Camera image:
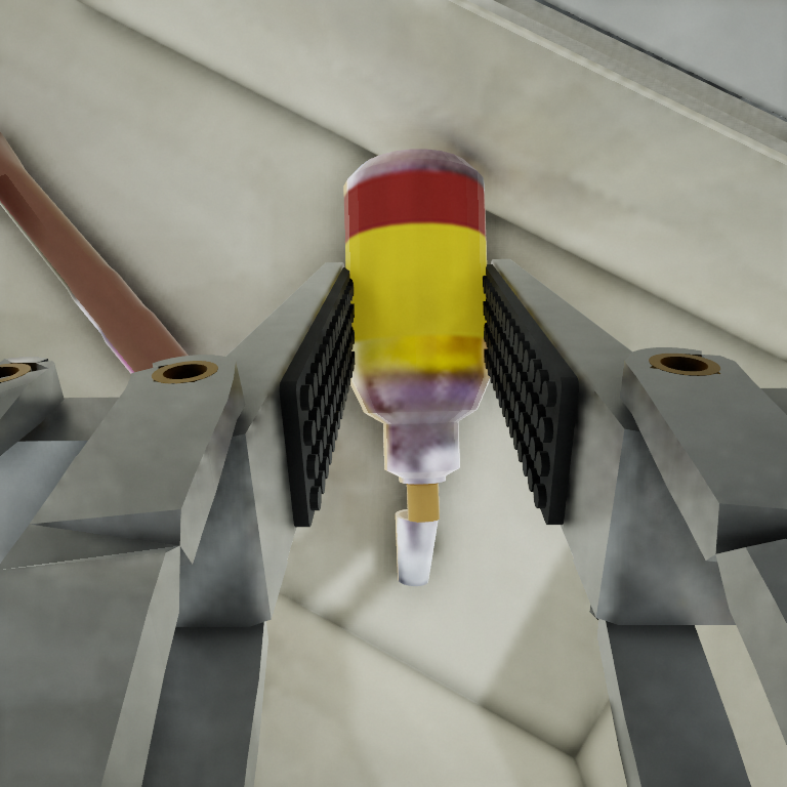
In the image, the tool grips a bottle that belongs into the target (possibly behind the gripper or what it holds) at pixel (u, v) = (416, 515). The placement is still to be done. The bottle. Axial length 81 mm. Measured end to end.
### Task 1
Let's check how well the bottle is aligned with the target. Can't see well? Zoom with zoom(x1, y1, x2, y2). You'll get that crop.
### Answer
zoom(350, 400, 530, 580)
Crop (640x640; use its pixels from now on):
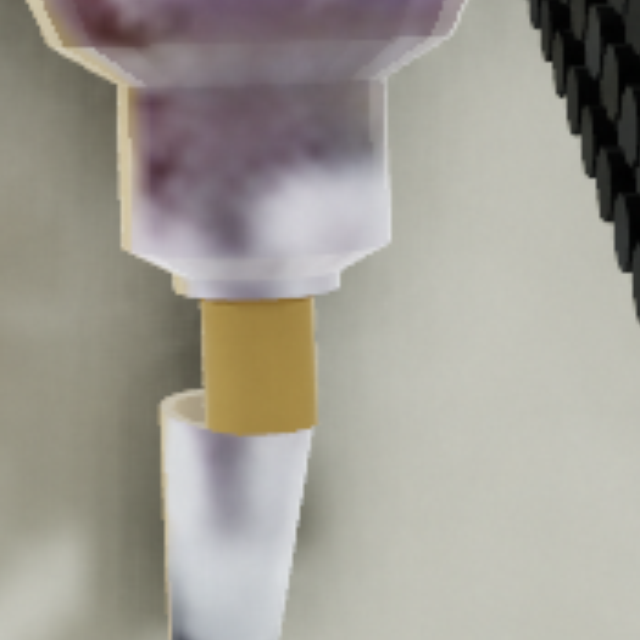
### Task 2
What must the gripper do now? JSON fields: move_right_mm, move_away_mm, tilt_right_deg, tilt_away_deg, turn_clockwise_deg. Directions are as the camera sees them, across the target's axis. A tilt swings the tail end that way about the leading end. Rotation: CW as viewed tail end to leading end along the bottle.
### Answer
{"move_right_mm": -1.7, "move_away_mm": 8.4, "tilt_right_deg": 5, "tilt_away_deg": -5, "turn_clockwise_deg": 0}
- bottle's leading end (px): [261, 423]
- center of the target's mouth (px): [236, 410]
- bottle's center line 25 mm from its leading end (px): [250, 40]
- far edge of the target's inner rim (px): [238, 393]
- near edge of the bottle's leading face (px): [260, 435]
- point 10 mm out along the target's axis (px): [245, 268]
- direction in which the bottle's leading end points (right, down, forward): [0.03, 1.00, -0.02]
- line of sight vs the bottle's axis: 79 degrees
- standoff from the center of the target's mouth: 2 mm
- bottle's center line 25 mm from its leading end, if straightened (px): [284, 42]
